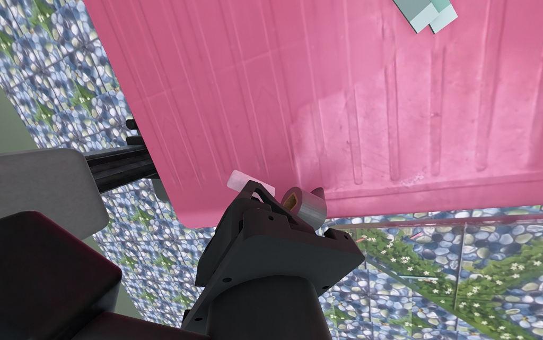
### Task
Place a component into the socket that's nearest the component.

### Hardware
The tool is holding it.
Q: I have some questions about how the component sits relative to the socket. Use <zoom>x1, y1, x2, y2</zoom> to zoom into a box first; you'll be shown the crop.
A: <zoom>200, 130, 300, 230</zoom>
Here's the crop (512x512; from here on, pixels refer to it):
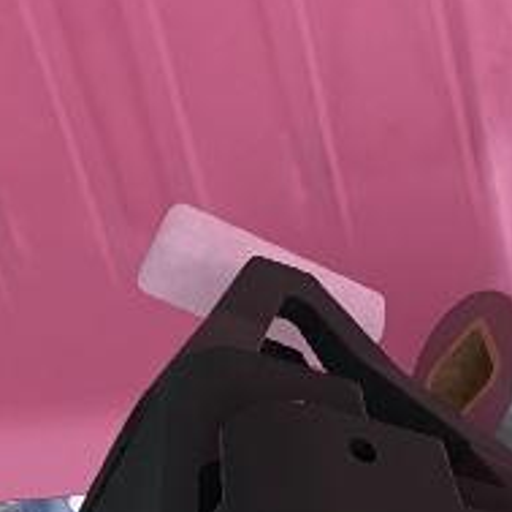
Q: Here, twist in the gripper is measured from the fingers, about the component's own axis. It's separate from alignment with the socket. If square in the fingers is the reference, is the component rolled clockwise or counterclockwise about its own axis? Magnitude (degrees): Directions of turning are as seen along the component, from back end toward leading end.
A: Clockwise, 7°
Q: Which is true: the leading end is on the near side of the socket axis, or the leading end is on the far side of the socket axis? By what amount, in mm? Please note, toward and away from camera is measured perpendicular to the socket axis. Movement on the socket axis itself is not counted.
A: Far side, 5.5 mm
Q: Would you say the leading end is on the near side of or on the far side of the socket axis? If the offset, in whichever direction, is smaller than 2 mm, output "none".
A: Far side
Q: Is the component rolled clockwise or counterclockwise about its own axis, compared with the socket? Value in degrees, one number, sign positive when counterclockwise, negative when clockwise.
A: -7
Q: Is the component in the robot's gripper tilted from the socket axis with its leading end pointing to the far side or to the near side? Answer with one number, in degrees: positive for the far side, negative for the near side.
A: -9
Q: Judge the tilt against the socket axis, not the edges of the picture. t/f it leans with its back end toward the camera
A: false
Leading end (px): [369, 338]
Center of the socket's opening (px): [460, 376]
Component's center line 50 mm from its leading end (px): [153, 242]
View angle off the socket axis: 57°
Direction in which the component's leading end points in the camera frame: [0.88, 0.43, 0.22]
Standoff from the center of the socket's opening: 21.4 mm
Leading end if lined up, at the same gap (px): [380, 342]
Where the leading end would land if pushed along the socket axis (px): [447, 372]
